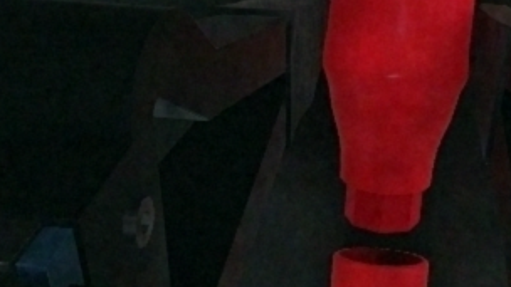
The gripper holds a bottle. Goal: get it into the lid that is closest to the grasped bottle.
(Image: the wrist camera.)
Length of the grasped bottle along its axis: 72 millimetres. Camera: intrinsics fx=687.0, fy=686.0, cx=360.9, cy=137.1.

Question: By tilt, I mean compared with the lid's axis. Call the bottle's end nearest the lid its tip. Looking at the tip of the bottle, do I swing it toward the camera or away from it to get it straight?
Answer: Toward
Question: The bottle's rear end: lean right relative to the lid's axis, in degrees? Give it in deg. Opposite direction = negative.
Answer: 1
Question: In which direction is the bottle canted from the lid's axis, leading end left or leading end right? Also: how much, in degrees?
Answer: 1° left
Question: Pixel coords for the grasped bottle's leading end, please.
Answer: (381, 218)
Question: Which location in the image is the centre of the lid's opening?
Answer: (381, 256)
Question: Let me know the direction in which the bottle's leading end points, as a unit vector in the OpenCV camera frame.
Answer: [-0.08, 0.95, 0.29]
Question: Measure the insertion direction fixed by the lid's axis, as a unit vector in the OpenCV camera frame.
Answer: [-0.08, 1.00, 0.03]
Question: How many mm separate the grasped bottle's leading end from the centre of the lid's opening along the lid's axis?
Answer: 8.3 mm
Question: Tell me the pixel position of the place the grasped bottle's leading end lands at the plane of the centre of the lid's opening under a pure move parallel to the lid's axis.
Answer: (378, 256)
